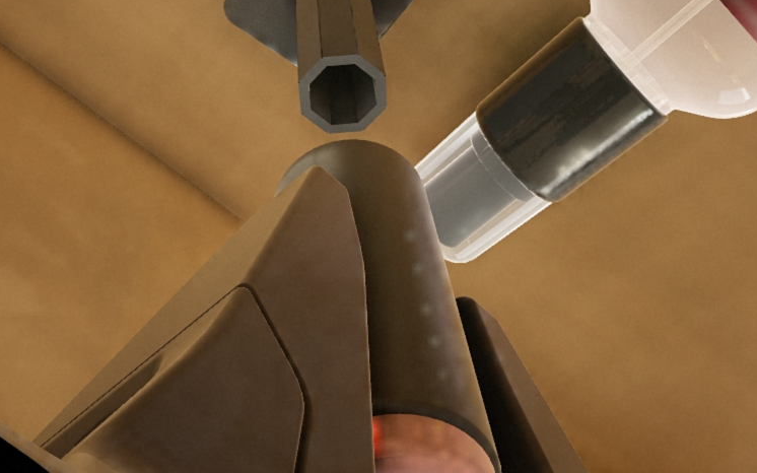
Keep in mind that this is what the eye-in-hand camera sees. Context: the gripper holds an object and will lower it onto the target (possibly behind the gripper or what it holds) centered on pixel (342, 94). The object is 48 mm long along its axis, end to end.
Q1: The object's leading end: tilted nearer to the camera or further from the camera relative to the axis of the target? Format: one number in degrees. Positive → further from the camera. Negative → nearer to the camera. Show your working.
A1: Leading end at (350, 209)
30 mm back along its center line: (374, 381)
If it were straight, that would be at (371, 411)
The difference has a component of 27.3 px nearer to the camera
At about 8.64 px/mm, that's 27.3 / 8.64 = 3.2 mm
Its tail end leans asin(3.2 / 30) = 6° that way, so its leading end points further from the camera
Answer: 6
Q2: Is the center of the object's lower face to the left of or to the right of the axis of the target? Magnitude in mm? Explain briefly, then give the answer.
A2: Leading end at (350, 209), target at (342, 94)
Gap along the axis ≈ 31.6 mm
Pushed straight on, it lands at (336, 79)
Its miss has a component of 4.2 px to the left
Scale that way ≈ 7.24 px/mm
Offset = 4.2 / 7.24 = 0.6 mm
Answer: Left, 0.6 mm
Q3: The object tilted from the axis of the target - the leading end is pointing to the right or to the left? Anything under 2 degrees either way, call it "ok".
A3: ok
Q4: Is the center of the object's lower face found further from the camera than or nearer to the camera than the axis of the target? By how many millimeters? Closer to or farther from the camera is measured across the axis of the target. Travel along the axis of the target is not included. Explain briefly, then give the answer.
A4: Leading end at (350, 209), target at (342, 94)
Gap along the axis ≈ 31.6 mm
Pushed straight on, it lands at (336, 79)
Its miss has a component of 16.2 px nearer to the camera
Scale that way ≈ 6.42 px/mm
Offset = 16.2 / 6.42 = 2.5 mm
Answer: Nearer, 2.5 mm
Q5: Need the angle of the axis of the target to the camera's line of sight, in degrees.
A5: 28 degrees
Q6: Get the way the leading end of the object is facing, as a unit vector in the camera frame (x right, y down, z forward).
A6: [-0.06, -0.42, 0.91]
